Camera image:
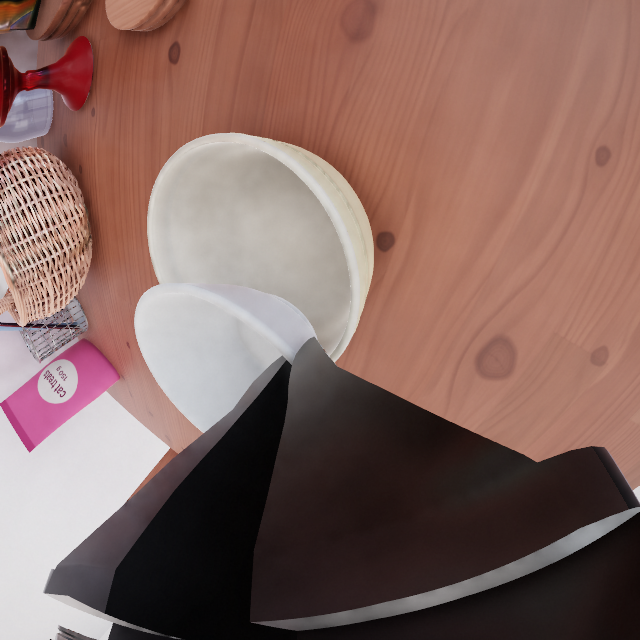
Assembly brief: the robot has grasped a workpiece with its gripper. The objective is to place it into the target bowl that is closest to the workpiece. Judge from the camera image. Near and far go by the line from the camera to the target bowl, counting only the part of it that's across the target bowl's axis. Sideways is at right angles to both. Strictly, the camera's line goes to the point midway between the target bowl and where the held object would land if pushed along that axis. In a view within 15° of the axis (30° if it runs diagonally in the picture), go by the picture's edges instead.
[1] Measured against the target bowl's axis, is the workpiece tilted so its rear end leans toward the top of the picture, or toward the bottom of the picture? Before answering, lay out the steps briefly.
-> Leading end at (275, 334)
30 mm back along its center line: (234, 381)
If it were straight, that would be at (230, 376)
The difference has a component of 5.4 px toward the bottom of the picture
At about 2.73 px/mm, that's 5.4 / 2.73 = 2.0 mm
Its rear end leans asin(2.0 / 30) = 4° that way, so its leading end points toward the top of the picture
Final answer: down
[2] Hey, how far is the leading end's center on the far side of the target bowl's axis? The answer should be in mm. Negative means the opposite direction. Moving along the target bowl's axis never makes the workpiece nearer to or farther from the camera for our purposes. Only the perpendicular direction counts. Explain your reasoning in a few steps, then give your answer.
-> Leading end at (275, 334), target bowl at (229, 273)
Gap along the axis ≈ 2.1 mm
Pushed straight in, it lands at (278, 331)
Its miss has a component of 3.6 px nearer to the camera
Scale that way ≈ 1.58 px/mm
Offset = 3.6 / 1.58 = 2.3 mm
Final answer: -2.3
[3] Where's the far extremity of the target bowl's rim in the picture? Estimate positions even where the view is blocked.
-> (182, 320)
